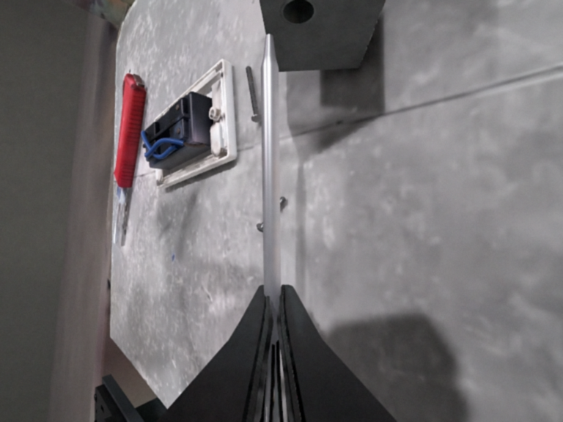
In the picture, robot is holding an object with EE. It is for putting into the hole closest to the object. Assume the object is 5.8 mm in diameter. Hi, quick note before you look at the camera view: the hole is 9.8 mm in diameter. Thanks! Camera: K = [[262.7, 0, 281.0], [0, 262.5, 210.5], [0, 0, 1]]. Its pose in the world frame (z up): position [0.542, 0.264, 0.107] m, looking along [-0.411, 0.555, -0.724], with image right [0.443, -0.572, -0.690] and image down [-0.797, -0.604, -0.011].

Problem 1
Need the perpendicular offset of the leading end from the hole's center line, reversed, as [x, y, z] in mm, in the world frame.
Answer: [4.4, -5.5, -6.2]
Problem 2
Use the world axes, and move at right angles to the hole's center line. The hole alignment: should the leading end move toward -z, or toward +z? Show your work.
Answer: Move to the right ≈ 9.4 mm, along [0.45, -0.58, -0.68]
Move further from the camera ≈ -0.2 mm, along [-0.42, 0.53, -0.73]
z: 9.4 × -0.68 + -0.2 × -0.73 = -6.2 mm
Final answer: -z
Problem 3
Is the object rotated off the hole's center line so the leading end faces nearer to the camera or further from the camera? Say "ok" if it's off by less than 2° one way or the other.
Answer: nearer
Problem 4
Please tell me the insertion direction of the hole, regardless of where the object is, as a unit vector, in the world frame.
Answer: [0.78, 0.62, 0.00]
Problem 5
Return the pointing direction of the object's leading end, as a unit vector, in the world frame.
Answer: [0.81, 0.58, 0.06]
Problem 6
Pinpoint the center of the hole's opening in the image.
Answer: (298, 12)
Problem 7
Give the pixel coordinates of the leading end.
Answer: (269, 36)
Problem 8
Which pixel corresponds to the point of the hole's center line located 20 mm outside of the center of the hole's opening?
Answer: (299, 74)
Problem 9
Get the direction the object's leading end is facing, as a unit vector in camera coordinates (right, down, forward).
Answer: [-0.01, -1.00, -0.05]
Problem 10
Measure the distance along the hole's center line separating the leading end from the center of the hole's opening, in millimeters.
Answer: 7.5 mm
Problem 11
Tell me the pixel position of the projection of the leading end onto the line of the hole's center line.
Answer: (298, 35)
